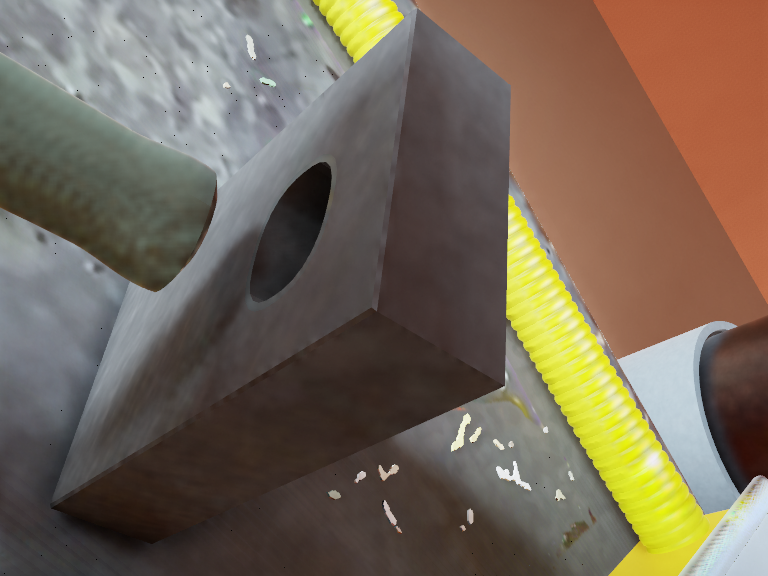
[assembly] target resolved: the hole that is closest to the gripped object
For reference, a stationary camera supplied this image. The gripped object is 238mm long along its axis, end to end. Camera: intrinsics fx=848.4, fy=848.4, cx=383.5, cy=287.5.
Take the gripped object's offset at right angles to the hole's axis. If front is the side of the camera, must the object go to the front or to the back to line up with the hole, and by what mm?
To the front, 12.0 mm.
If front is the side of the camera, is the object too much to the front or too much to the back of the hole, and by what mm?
Too much to the back, 12.0 mm.
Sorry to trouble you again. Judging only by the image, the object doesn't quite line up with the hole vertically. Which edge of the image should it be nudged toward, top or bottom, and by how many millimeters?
Top, 9.8 mm
